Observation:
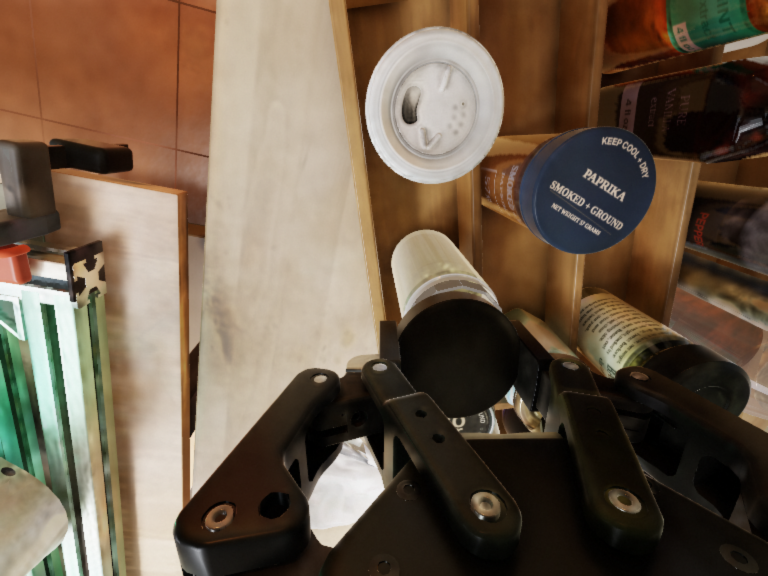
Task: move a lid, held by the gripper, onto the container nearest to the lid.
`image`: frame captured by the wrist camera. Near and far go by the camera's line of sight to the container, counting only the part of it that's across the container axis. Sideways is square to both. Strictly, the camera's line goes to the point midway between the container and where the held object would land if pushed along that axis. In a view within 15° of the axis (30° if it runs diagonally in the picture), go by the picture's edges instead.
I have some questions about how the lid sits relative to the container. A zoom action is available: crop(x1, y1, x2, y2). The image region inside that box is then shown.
crop(280, 230, 520, 470)
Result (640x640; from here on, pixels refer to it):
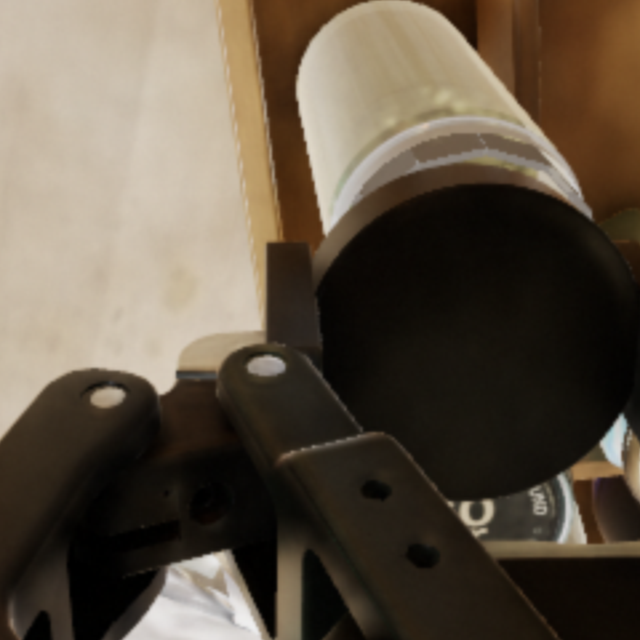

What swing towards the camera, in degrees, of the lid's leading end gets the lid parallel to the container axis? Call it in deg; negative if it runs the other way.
8

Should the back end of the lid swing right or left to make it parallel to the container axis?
left

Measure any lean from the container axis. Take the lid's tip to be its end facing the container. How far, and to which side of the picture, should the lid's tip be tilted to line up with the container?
3° to the right

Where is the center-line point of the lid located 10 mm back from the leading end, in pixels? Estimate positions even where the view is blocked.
(471, 343)

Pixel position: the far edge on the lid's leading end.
(515, 448)

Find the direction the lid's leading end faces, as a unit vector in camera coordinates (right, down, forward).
[-0.04, -0.23, 0.97]

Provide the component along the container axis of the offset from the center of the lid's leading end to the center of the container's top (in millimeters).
16 mm

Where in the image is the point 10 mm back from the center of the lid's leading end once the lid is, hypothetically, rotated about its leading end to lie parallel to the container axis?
(471, 353)

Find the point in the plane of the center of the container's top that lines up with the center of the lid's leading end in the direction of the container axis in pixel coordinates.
(438, 269)
